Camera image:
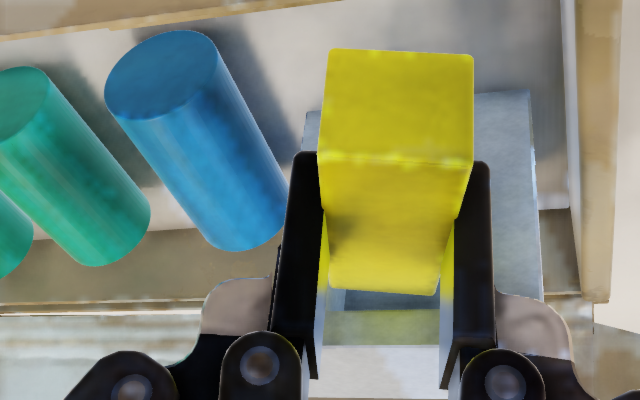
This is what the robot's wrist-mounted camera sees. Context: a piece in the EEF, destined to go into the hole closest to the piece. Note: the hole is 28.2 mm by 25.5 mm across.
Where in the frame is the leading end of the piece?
(384, 250)

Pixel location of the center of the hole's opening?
(387, 260)

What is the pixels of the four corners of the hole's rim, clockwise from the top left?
(335, 218), (449, 211), (448, 308), (323, 311)

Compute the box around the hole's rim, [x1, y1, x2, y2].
[323, 211, 449, 311]

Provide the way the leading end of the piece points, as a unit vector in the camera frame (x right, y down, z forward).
[0.04, 0.44, 0.90]

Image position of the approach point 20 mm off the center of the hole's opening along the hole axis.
(368, 212)

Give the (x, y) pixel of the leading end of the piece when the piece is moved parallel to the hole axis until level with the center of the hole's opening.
(388, 259)

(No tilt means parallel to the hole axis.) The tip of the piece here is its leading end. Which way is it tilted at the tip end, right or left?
left

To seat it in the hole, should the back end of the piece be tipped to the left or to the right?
left

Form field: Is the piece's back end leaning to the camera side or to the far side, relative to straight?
The back end leans 13° to the camera side.

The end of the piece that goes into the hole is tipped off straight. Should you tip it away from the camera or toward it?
toward
